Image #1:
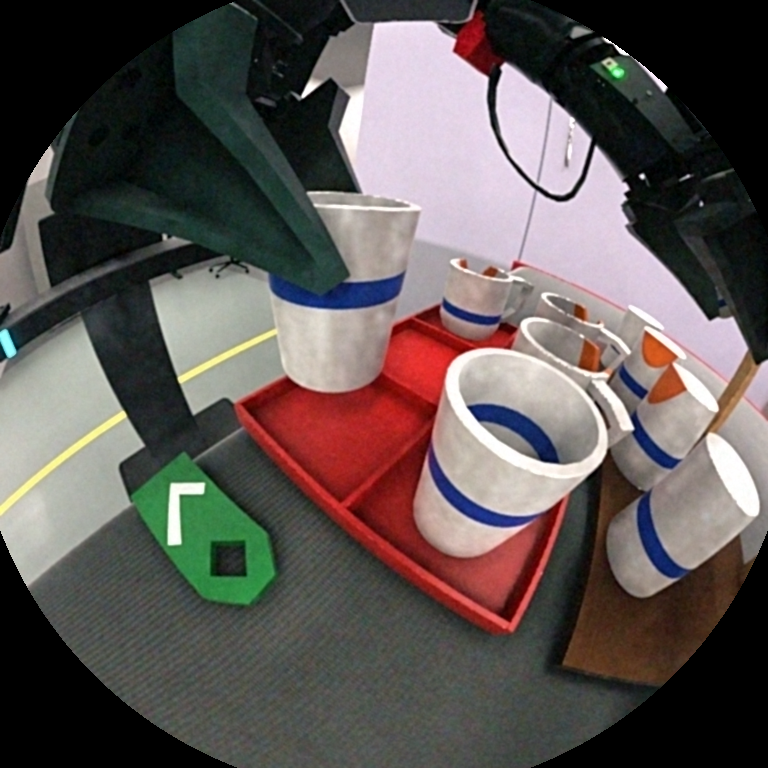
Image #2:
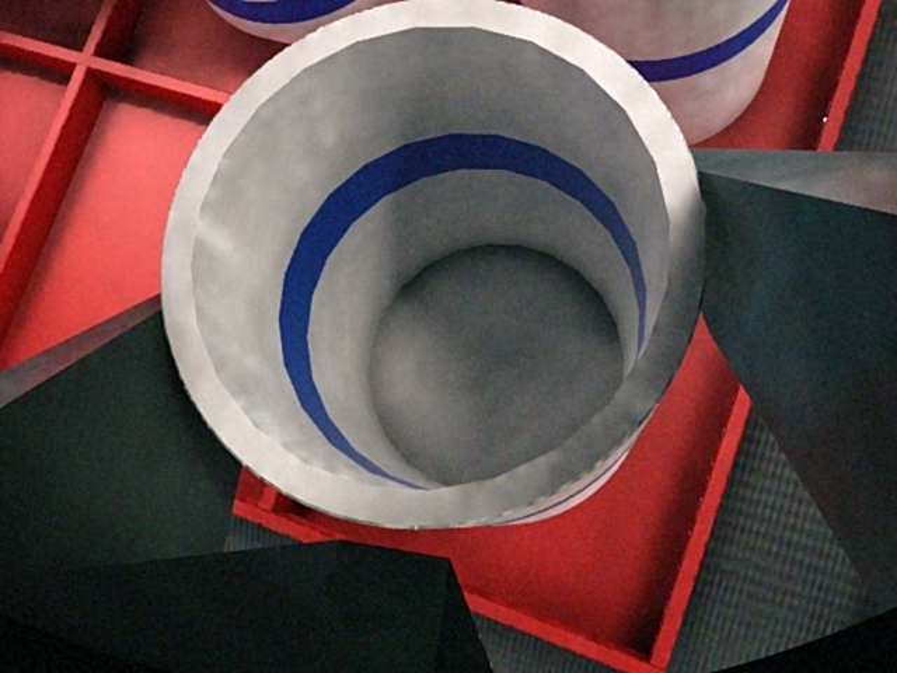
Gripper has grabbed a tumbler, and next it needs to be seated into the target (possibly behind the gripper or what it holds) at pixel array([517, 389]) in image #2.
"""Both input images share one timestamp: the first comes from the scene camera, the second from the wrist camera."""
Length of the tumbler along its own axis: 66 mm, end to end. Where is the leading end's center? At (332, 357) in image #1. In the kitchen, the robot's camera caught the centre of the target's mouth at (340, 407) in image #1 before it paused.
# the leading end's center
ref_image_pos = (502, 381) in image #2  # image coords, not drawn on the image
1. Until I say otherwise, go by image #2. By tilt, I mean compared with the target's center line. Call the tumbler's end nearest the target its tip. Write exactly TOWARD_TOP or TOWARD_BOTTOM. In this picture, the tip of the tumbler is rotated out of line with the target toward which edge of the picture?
TOWARD_BOTTOM

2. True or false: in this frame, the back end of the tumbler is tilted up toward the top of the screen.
True

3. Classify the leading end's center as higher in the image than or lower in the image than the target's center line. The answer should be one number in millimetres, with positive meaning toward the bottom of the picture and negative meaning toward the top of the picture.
3

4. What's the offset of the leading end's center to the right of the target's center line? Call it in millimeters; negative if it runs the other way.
2

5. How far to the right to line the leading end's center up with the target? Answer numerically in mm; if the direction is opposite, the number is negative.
-2

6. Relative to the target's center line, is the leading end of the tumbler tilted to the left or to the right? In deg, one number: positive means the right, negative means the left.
-2.7

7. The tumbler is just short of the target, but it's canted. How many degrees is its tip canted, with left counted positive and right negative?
+2.7°

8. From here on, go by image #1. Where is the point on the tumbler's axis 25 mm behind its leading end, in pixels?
(334, 305)

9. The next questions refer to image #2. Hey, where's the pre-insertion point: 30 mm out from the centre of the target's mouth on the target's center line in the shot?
(489, 361)

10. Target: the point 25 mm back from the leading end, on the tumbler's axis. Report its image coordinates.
(481, 345)

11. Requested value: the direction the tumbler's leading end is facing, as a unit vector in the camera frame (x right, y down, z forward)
[0.17, 0.24, 0.96]

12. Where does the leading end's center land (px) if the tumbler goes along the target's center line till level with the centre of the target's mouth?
(529, 406)

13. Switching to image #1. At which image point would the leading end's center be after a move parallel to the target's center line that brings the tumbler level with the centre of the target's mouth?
(333, 407)

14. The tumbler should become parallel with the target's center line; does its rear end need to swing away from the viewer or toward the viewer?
away

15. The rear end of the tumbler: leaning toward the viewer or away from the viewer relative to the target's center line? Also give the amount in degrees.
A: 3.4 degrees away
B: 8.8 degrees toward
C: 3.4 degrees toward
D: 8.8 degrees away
C
